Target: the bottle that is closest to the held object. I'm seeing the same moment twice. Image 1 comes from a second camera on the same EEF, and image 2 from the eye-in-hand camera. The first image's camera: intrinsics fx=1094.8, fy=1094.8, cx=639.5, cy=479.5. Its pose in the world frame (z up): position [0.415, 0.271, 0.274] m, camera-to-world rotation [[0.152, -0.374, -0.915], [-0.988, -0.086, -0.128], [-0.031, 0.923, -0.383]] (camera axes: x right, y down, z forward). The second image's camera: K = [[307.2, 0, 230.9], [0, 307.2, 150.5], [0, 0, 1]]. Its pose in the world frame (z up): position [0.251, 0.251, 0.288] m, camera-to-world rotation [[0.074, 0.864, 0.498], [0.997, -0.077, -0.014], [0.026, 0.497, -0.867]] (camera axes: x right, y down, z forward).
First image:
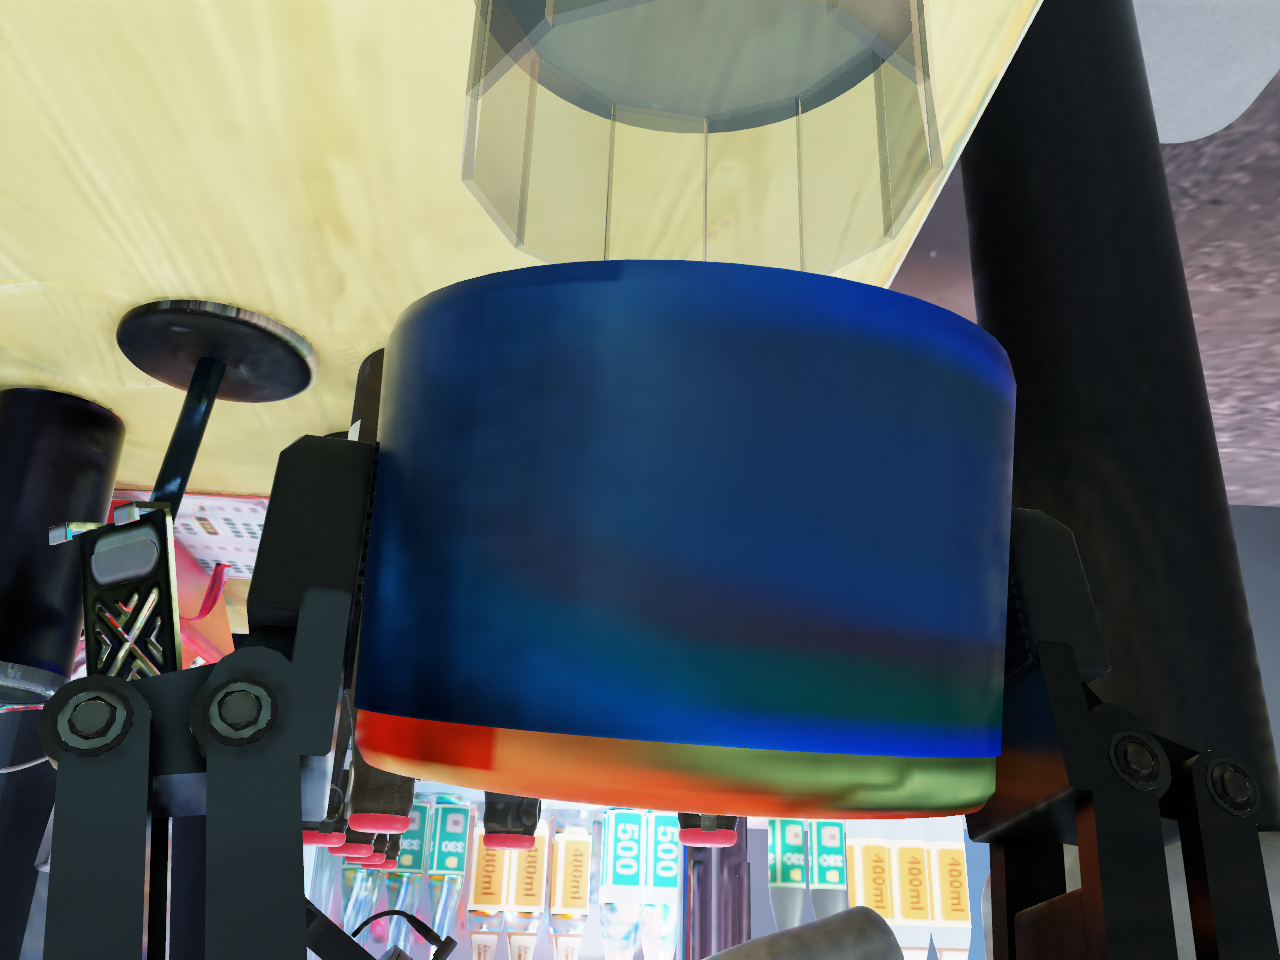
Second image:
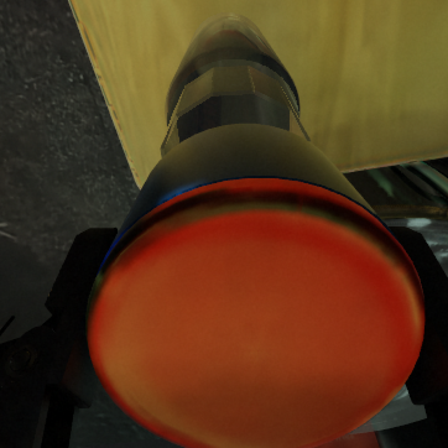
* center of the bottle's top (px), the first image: x=698, y=174
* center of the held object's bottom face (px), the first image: x=695, y=374
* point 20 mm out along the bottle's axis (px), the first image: x=696, y=321
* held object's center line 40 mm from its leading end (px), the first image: x=670, y=769
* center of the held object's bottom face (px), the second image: x=243, y=224
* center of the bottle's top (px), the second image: x=236, y=161
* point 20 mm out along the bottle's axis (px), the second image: x=238, y=194
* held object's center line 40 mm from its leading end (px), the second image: x=256, y=345
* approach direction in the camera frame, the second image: [-0.03, -0.50, 0.87]
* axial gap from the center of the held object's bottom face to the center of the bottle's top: 29 mm
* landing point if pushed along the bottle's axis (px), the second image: x=239, y=171
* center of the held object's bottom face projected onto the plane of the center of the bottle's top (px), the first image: x=698, y=148
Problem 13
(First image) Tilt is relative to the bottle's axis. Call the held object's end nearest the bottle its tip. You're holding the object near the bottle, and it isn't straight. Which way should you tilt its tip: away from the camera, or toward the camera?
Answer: away
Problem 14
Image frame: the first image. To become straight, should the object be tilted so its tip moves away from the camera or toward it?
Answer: It should be tilted so its tip moves away from the camera.
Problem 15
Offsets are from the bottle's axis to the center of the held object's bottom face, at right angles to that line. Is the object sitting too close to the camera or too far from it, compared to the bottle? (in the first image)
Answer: Too close
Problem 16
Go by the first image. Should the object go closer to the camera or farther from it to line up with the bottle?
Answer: Farther
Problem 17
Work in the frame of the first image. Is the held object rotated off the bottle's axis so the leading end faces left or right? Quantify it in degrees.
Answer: right, 3 degrees
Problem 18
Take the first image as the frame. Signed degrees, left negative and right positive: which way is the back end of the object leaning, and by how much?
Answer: -3°
